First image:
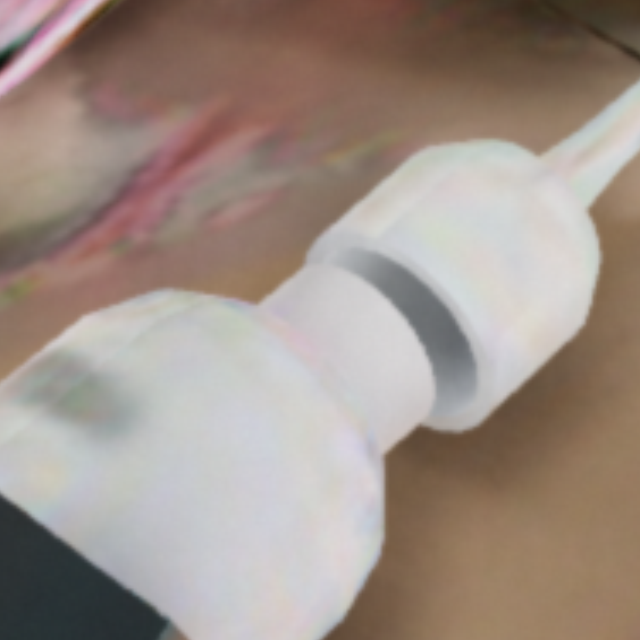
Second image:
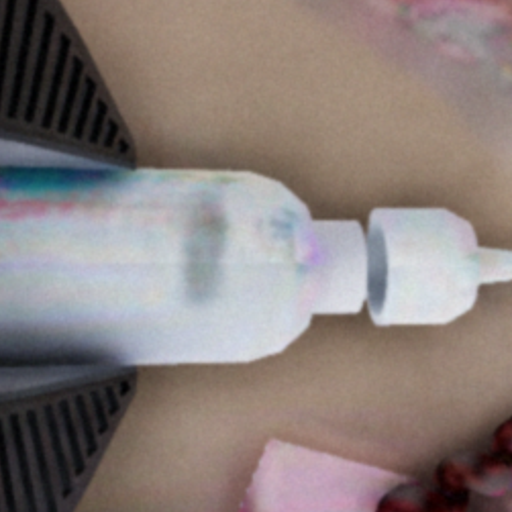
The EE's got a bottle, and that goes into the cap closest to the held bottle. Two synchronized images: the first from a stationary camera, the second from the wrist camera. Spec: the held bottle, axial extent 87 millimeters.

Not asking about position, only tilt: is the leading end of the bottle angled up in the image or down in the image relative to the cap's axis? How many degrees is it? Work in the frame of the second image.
down, 1 degree
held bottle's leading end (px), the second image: (355, 266)
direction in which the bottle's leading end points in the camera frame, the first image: [0.72, -0.61, 0.33]
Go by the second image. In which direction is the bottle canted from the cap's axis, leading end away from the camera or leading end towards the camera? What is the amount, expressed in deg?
away, 2 degrees
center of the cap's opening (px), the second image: (376, 267)
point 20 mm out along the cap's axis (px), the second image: (257, 268)
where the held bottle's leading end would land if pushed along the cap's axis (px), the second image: (378, 266)
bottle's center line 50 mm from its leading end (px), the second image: (38, 266)
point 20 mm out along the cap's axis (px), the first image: (229, 484)
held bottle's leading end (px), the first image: (360, 346)
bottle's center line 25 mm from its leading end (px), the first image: (140, 529)
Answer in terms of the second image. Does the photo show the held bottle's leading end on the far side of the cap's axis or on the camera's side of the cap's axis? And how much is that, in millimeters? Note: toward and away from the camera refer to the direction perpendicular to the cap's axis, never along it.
camera's side, 2 mm
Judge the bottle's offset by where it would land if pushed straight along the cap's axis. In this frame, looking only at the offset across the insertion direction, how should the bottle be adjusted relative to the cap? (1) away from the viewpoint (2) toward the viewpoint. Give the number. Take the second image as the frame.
1
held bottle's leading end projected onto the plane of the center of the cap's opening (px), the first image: (392, 317)
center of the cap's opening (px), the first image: (396, 333)
